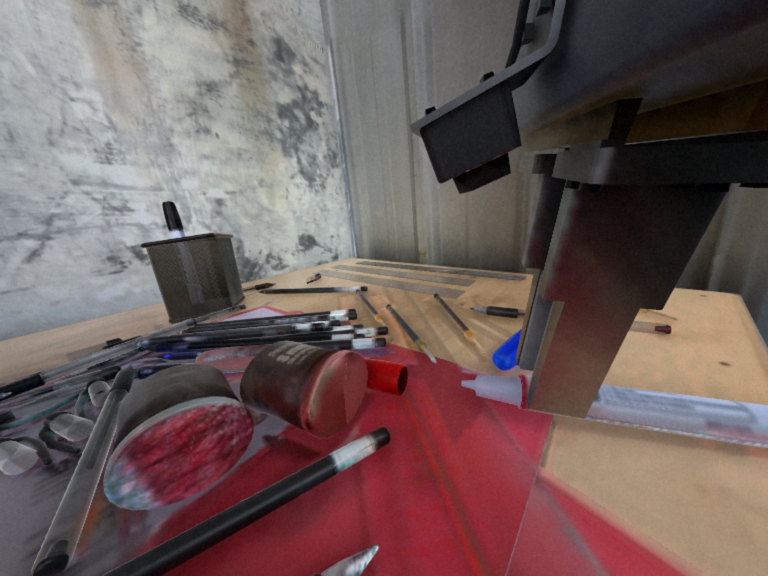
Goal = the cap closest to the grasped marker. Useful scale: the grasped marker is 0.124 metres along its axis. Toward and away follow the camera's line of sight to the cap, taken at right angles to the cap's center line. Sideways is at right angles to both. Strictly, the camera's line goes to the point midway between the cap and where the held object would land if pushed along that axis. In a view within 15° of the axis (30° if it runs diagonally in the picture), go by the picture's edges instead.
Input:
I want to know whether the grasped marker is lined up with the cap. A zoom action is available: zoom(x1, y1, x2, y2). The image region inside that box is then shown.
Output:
zoom(360, 280, 560, 480)
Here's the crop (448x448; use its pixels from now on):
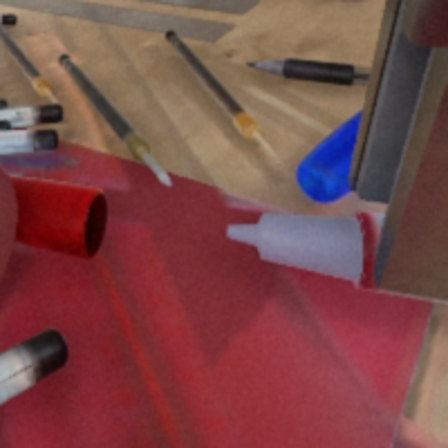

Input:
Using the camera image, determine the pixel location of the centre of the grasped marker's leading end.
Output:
(227, 231)

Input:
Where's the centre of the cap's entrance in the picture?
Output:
(96, 224)

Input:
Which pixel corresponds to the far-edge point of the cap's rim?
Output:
(105, 225)

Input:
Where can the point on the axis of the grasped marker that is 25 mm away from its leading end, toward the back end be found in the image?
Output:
(360, 250)

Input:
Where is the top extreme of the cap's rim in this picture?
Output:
(101, 193)

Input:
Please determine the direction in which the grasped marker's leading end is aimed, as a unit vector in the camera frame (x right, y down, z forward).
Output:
[-0.96, -0.05, 0.28]

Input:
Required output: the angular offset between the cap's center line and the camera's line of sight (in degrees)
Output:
71°

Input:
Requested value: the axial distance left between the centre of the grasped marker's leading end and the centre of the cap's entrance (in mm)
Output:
29.7 mm

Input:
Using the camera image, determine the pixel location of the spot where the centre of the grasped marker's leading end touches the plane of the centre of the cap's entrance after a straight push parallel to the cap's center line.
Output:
(94, 204)

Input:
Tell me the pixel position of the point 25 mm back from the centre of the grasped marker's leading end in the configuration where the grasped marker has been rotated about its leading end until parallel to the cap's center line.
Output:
(362, 257)

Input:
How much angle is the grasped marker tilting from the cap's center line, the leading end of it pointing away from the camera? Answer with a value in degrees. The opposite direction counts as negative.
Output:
-9

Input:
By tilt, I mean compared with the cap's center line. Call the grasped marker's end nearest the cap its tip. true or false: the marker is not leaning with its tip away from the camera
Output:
true

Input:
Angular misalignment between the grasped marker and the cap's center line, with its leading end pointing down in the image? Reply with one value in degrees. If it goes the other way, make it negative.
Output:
3

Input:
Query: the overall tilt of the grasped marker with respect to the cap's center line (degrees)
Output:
9°
